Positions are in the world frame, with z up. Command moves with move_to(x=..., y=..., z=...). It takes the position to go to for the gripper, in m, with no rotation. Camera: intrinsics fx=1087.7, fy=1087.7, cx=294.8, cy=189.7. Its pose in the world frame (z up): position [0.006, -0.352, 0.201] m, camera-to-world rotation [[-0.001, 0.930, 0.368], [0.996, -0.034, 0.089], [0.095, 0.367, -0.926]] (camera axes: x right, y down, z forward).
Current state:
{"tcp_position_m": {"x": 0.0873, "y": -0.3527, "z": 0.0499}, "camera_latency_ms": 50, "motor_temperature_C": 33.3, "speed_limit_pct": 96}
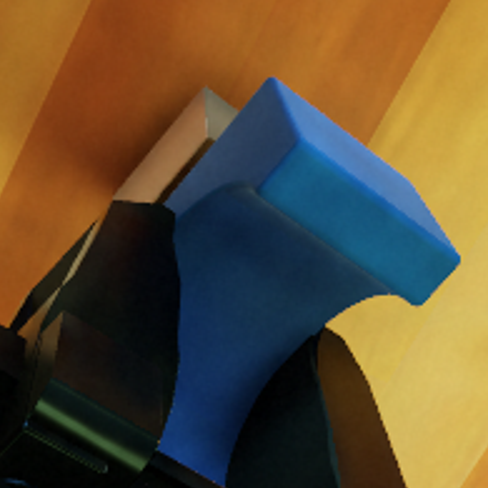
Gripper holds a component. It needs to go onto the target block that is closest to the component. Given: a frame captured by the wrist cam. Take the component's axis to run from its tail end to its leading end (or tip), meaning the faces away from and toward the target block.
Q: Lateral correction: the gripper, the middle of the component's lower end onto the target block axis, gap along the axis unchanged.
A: move_to(x=0.0894, y=-0.3527, z=0.0499)
